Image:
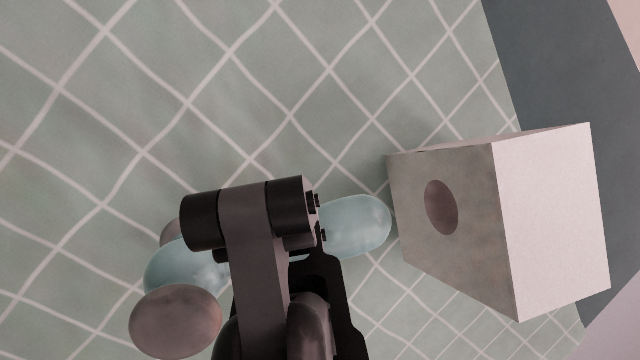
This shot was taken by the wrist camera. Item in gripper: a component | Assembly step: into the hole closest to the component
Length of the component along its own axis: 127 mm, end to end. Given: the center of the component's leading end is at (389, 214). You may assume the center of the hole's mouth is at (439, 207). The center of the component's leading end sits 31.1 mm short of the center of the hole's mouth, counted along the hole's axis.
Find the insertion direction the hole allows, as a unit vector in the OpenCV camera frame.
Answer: [0.95, -0.20, 0.24]
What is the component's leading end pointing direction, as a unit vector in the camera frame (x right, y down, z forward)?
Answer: [0.95, -0.24, 0.20]
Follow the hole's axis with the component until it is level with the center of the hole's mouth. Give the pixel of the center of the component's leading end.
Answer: (437, 202)
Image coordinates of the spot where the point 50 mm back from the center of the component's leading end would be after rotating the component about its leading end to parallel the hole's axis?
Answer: (301, 237)
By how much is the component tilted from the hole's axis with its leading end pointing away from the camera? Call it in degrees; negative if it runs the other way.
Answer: -3
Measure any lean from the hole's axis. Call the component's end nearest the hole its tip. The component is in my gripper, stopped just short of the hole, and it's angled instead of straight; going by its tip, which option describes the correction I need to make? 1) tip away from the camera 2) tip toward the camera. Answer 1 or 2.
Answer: 1
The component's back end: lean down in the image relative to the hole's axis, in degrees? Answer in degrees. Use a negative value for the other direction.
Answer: 2
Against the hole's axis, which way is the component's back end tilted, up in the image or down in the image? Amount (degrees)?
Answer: Down, 2°
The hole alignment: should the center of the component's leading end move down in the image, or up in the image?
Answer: Down
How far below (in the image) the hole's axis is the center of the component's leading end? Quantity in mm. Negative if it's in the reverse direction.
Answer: -3.1
